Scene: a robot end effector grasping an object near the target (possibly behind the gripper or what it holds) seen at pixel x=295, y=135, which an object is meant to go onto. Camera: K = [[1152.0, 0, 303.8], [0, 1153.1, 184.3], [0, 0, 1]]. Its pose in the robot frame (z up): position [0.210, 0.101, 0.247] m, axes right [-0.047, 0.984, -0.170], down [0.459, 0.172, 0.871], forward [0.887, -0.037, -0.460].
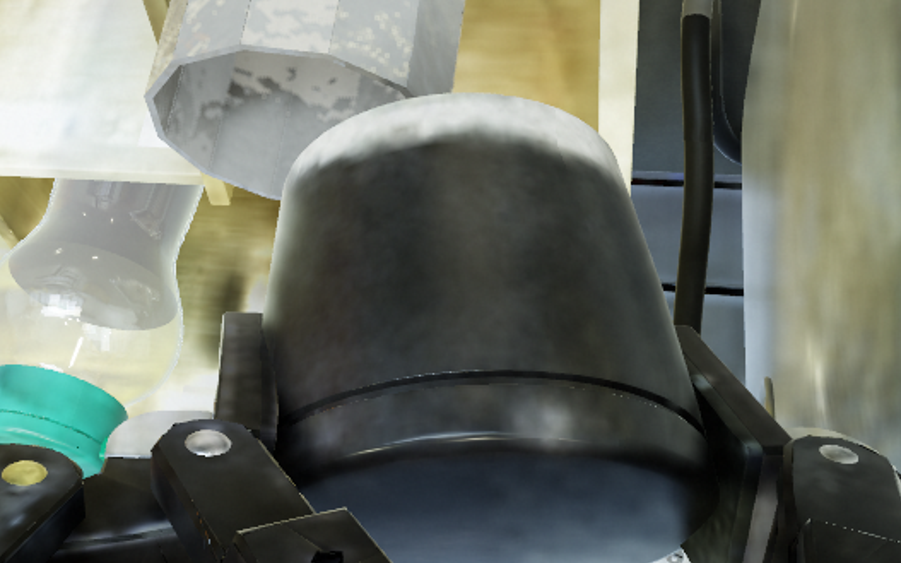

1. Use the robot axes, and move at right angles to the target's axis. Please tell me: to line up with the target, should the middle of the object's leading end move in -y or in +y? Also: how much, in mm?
-y, 25.0 mm
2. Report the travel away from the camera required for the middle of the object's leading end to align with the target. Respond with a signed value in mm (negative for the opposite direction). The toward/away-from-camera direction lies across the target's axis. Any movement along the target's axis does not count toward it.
6.9
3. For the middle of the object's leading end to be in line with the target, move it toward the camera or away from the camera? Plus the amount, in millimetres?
Away, 6.9 mm
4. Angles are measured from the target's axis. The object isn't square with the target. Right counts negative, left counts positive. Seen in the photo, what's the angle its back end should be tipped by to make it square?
9°
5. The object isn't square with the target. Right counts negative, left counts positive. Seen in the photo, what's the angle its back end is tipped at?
-9°
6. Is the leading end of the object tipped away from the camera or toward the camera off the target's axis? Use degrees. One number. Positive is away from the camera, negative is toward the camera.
6
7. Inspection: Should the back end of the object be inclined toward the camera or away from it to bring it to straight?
The back end should be inclined 6° away from the camera.
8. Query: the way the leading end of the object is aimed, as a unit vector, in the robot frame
[0.11, -0.15, -0.98]
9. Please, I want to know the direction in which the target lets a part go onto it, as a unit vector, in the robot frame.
[0.00, 0.00, -1.00]
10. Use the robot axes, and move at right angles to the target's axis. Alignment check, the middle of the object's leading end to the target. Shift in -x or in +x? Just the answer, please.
+x
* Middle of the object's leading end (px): (449, 193)
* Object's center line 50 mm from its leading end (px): (472, 523)
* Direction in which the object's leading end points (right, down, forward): [0.01, -0.83, 0.56]
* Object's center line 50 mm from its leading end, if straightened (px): (406, 528)
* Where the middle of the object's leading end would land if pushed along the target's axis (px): (456, 139)
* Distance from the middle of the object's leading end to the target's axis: 26.1 mm
